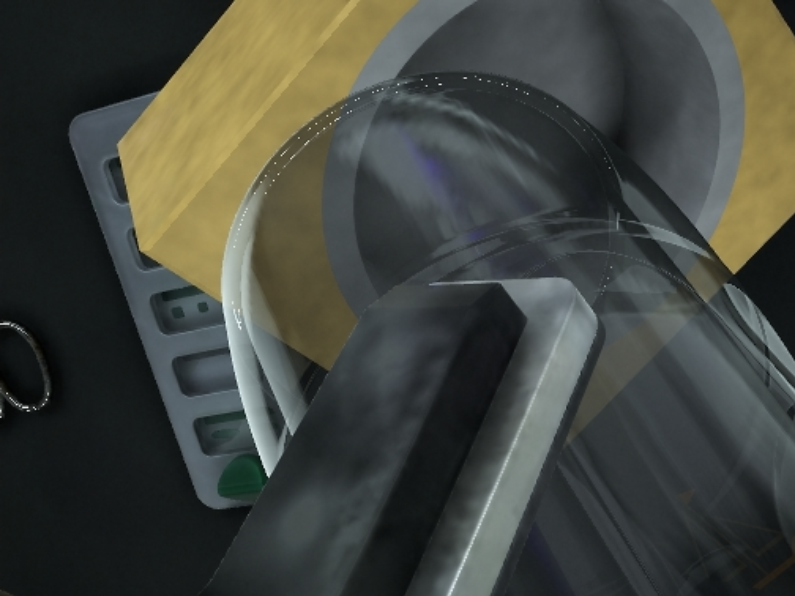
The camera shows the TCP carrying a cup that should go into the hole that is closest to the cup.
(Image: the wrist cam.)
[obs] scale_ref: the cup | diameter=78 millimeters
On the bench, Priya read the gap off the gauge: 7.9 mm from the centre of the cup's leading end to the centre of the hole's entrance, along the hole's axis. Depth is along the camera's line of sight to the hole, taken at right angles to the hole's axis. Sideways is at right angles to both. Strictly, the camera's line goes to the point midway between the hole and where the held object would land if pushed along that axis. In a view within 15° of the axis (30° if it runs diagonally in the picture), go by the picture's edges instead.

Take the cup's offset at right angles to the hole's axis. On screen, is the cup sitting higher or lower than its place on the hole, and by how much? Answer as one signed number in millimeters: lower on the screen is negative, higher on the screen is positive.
-27.5 mm

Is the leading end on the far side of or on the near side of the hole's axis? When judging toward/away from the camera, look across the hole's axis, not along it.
near side

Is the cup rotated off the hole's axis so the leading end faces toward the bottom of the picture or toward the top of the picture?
up

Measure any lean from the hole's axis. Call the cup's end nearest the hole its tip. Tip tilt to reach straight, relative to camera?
1.6° toward the camera.

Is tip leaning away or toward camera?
away

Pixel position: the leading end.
[431, 273]

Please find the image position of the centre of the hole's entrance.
[547, 185]

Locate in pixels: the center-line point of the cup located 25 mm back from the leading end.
[474, 346]

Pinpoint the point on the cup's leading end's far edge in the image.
[548, 375]

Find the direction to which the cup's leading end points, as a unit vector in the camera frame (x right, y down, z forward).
[-0.26, -0.51, 0.82]

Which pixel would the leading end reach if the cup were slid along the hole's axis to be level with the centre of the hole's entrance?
[416, 255]

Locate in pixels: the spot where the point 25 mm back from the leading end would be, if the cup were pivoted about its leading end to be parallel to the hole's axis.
[485, 339]

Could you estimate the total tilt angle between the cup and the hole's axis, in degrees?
4.8
